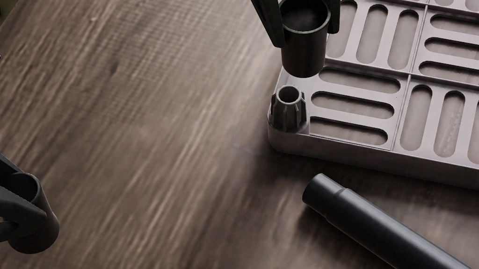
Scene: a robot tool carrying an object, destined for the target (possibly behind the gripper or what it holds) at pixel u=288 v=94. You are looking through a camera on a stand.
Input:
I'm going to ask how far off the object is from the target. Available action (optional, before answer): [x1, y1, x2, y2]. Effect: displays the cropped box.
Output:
[250, 10, 390, 150]
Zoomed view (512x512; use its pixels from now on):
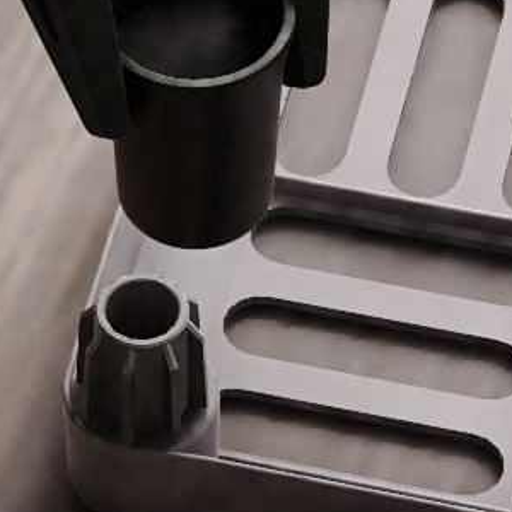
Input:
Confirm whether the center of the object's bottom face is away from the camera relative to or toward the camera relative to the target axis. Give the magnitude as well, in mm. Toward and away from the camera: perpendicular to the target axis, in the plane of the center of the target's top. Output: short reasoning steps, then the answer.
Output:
Lower end at [195, 193], target at [142, 308]
Gap along the axis ≈ 30.3 mm
Pushed straight on, it lands at [193, 322]
Its miss has a component of 13.7 px toward the camera
Scale that way ≈ 5.2 px/mm
Offset = 13.7 / 5.2 = 2.6 mm
Answer: Toward, 2.6 mm
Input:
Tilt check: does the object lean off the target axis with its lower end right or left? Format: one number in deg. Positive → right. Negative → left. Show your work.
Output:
Lower end at [195, 193]
30 mm back along its center line: [195, 57]
If it were straight, that would be at [197, 55]
The difference has a component of 2.5 px left
At about 7.17 px/mm, that's 2.5 / 7.17 = 0.3 mm
Its tail end leans asin(0.3 / 30) = 1° that way, so its lower end points right
Answer: 1
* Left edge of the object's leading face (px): [117, 193]
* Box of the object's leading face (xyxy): [117, 133, 273, 254]
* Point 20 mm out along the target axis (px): [142, 224]
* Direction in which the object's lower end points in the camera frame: [0.04, 0.58, 0.81]
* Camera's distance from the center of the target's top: 67.2 cm
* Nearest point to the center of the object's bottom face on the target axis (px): [142, 179]
